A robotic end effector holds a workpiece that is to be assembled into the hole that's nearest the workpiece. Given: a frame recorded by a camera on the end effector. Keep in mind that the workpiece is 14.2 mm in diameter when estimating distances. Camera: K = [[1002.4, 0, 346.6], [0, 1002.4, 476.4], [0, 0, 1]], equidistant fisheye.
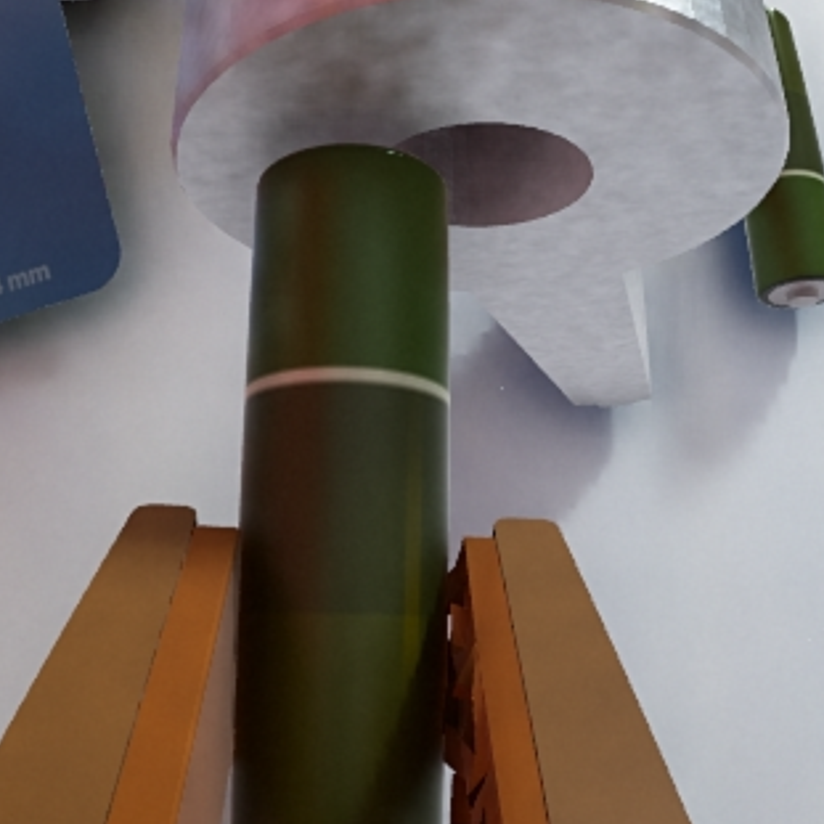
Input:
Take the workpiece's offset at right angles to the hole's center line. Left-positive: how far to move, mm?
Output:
-9.9 mm

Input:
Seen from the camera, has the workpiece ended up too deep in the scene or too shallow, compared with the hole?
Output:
Too shallow
